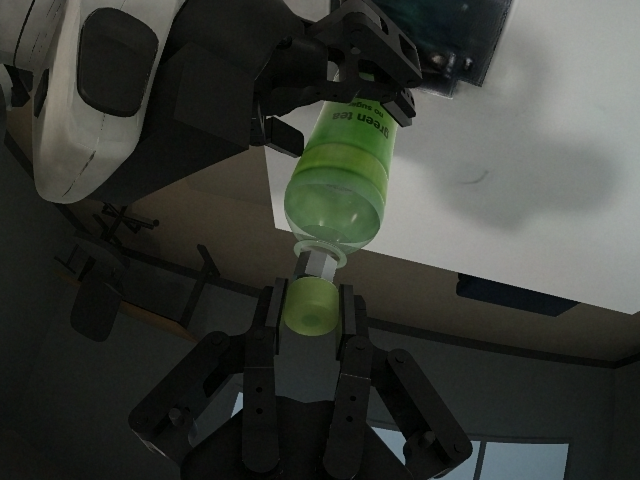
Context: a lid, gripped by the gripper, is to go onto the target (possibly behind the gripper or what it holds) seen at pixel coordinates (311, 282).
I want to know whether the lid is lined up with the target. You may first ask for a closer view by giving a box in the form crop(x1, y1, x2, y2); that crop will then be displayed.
crop(270, 230, 370, 330)
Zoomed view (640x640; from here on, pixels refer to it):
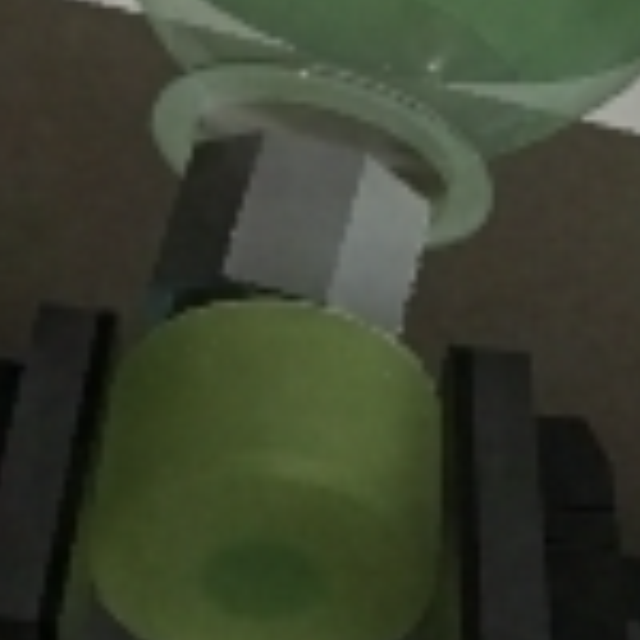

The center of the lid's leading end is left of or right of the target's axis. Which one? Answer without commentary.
Right

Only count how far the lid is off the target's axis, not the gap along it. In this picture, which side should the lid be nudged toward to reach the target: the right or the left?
It should be nudged toward the left.

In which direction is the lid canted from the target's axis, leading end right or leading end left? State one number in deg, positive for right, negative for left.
-8

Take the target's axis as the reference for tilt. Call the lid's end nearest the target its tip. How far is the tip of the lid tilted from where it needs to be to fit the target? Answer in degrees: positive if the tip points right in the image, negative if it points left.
-8°

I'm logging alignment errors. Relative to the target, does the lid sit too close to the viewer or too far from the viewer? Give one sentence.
It sits too close to the viewer.

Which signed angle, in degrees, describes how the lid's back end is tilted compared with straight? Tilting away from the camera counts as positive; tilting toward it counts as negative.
-24°
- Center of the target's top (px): [268, 339]
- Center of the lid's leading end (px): [273, 421]
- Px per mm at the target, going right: 11.2
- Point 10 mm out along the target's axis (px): [238, 440]
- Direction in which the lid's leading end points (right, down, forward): [0.04, -0.60, 0.80]
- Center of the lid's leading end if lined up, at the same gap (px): [243, 422]
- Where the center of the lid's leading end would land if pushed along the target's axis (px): [297, 336]
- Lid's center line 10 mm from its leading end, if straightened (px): [242, 526]
